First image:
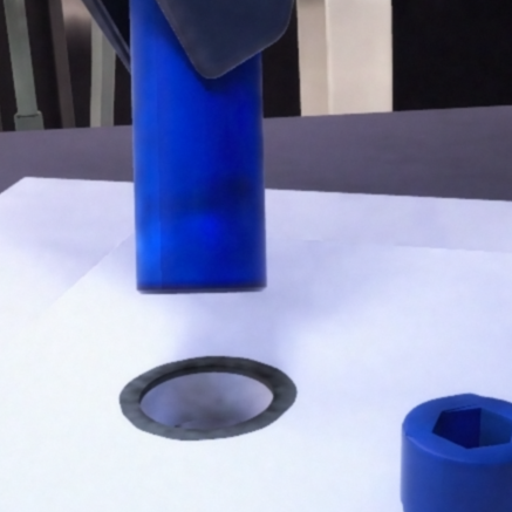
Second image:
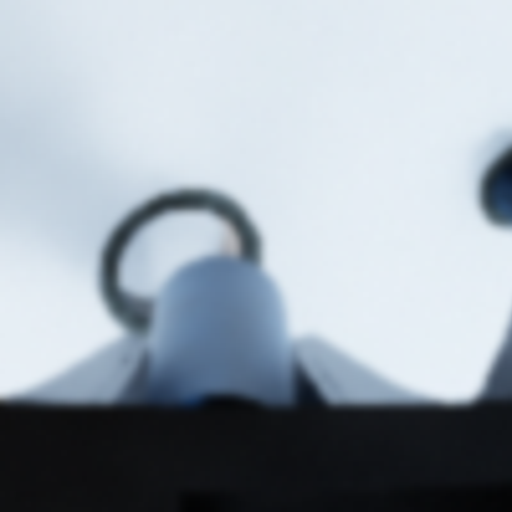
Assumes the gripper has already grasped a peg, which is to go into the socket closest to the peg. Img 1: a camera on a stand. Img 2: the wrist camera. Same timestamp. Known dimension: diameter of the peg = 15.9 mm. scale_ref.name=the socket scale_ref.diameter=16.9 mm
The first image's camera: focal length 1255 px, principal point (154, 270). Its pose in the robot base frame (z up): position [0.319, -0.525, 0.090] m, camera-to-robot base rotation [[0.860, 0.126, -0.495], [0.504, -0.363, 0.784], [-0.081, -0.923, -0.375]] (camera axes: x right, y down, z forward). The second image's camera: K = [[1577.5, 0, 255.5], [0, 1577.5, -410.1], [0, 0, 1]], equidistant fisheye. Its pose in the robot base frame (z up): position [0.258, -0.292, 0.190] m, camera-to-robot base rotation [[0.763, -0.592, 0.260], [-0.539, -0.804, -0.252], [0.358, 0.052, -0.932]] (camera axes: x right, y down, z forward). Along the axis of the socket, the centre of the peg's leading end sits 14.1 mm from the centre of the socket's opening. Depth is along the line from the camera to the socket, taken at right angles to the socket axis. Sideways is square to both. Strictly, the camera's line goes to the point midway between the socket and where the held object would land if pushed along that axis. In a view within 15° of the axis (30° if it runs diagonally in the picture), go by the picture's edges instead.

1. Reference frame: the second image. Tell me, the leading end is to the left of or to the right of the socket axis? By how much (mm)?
0.4 mm right
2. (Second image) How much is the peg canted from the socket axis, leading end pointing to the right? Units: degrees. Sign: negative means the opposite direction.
+10
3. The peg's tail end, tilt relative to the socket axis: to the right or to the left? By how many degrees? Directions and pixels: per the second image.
10 degrees left
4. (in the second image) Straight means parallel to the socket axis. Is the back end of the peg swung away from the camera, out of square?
No
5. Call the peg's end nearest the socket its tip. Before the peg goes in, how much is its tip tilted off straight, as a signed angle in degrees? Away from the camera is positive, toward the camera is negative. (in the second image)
+21°
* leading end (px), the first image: (201, 292)
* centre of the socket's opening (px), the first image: (205, 395)
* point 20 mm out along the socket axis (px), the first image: (195, 248)
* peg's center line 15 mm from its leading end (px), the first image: (198, 169)
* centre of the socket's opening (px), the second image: (181, 268)
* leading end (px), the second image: (220, 315)
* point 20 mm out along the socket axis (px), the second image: (235, 340)
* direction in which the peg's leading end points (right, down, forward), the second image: [-0.02, 0.15, 0.99]
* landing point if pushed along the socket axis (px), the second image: (182, 265)
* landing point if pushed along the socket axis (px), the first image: (209, 395)
